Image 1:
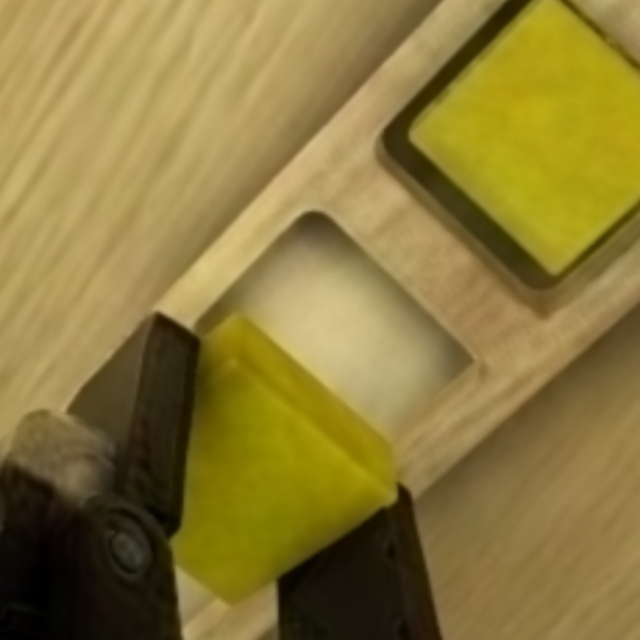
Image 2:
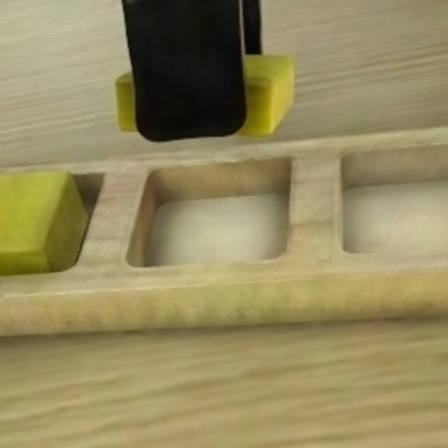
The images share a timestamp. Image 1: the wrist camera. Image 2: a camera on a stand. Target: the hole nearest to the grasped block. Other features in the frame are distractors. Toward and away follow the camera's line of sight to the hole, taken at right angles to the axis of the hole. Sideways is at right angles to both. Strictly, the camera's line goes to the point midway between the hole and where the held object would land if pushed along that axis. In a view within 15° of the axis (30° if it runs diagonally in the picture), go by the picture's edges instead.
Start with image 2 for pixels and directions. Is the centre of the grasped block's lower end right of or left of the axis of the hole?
right
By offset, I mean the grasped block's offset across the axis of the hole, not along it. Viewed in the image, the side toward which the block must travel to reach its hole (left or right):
Left
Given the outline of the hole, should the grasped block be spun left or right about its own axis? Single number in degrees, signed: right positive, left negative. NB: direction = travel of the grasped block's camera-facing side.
6
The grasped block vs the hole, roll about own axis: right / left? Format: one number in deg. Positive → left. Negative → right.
6
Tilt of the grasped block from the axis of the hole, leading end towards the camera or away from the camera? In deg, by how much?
18 degrees towards
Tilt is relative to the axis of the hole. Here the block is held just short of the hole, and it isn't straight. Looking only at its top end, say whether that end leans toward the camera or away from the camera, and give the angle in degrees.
Away from the camera, 18°
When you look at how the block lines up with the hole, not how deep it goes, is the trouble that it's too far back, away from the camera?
No
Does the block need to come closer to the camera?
No.
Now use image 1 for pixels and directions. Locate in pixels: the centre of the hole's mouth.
x=320, y=363
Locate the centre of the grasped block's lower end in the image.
x=237, y=435
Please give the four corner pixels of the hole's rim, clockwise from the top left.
x=313, y=200, x=491, y=373, x=327, y=520, x=163, y=353
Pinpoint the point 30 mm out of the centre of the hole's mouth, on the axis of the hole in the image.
x=285, y=441
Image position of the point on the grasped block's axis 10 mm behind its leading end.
x=233, y=489
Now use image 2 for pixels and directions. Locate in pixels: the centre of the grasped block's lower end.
x=210, y=117
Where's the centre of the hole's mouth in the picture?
x=211, y=209
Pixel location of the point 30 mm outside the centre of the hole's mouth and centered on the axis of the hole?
x=188, y=102
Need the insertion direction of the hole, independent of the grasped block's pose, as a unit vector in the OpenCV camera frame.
[0.17, 0.67, 0.72]
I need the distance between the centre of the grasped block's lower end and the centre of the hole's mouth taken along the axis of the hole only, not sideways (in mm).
29
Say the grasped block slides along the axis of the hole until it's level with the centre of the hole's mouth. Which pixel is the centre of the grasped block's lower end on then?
x=231, y=220
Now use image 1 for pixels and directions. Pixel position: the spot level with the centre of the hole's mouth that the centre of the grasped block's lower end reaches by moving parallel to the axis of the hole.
x=278, y=362
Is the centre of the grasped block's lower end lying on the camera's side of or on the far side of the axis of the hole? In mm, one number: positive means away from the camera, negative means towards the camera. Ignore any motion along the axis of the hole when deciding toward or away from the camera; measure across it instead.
4
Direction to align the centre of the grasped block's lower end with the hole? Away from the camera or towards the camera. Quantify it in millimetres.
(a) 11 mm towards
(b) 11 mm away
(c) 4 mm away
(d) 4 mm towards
d
